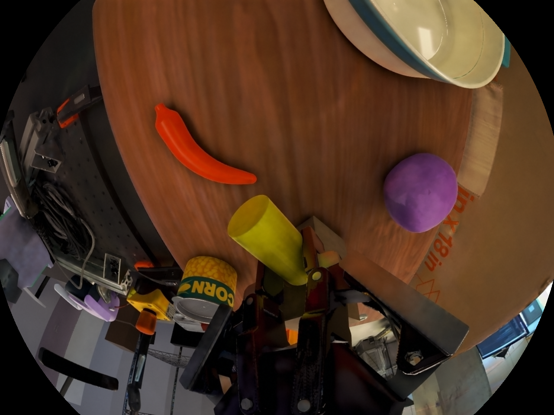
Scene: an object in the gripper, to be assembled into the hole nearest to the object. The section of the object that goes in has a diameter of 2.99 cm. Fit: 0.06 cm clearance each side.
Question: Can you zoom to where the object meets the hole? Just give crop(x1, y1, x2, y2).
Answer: crop(190, 190, 370, 370)
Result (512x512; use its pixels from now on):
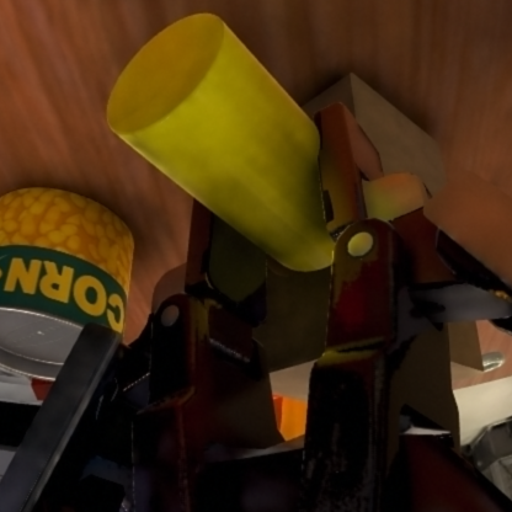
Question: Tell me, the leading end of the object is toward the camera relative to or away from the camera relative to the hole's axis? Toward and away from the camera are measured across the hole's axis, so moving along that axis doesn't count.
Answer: toward
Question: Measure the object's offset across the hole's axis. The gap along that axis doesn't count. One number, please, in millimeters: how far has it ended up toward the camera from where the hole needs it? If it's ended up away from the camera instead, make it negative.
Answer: +12.1 mm
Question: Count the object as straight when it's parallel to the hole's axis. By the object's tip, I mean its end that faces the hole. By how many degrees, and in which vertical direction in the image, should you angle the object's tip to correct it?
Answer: 8° up
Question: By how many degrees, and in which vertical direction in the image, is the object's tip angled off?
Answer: 8° down
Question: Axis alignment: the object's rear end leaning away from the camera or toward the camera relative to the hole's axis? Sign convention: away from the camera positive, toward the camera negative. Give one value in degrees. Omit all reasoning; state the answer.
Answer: -9
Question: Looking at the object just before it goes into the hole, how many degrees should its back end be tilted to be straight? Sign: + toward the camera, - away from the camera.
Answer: -9°
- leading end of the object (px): [319, 218]
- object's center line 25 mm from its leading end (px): [263, 167]
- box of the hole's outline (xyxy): [262, 172, 344, 276]
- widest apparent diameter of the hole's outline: 112 px
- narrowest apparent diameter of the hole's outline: 70 px
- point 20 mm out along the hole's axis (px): [247, 193]
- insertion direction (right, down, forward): [0.73, 0.54, 0.41]
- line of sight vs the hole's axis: 52°
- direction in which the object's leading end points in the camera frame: [0.58, 0.64, 0.50]
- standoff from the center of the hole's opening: 5.4 mm
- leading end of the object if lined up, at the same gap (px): [287, 215]
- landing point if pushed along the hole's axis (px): [333, 225]
